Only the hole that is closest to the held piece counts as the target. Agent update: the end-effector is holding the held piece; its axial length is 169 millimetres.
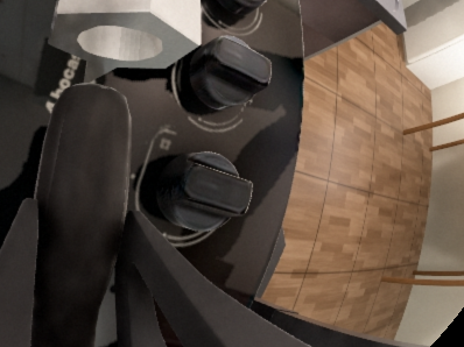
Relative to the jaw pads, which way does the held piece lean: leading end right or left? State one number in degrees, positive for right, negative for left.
0
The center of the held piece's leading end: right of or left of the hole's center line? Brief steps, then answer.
Leading end at (94, 90), hole at (119, 45)
Gap along the axis ≈ 16.3 mm
Pushed straight in, it lands at (101, 43)
Its miss has a component of 18.9 px left
Scale that way ≈ 3.0 px/mm
Offset = 18.9 / 3.0 = 6.3 mm
=> left
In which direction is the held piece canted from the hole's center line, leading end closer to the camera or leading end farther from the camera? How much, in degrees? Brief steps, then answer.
If it were straight, the held piece would be seen about 76° from end-on
It's seen about 71° from end-on
Its tail end leans 76 - 71 = 5° closer to the camera, so its leading end points farther from the camera
=> farther, 5 deg
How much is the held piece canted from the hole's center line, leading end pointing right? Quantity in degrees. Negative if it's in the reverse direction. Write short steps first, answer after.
Leading end at (94, 90)
50 mm back along its center line: (73, 251)
If it were straight, that would be at (71, 247)
The difference has a component of 3.7 px right
At about 3.48 px/mm, that's 3.7 / 3.48 = 1.1 mm
Its tail end leans asin(1.1 / 50) = 1° that way, so its leading end points left
=> -1
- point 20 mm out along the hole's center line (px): (112, 104)
